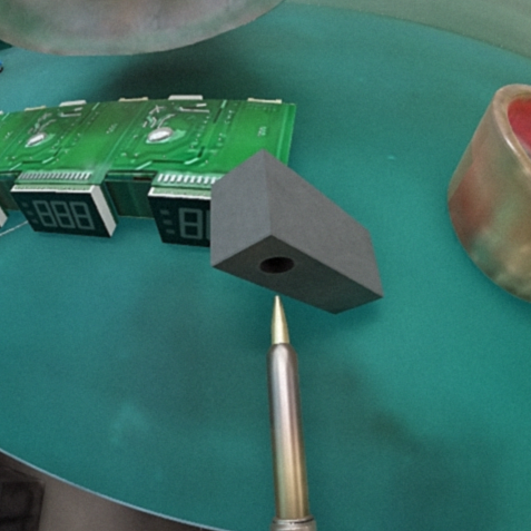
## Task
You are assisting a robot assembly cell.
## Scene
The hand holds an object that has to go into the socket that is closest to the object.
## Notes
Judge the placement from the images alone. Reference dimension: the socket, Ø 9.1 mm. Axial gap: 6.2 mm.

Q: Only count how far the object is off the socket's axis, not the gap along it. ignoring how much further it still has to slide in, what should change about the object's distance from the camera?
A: make it closer
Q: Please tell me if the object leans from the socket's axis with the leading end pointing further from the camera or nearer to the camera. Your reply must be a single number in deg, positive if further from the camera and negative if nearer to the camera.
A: +0.6
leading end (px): [277, 295]
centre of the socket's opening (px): [276, 265]
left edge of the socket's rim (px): [259, 267]
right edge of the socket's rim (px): [294, 263]
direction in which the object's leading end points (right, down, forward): [-0.06, -0.89, 0.45]
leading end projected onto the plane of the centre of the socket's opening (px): [275, 274]
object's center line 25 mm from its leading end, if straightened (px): [285, 389]
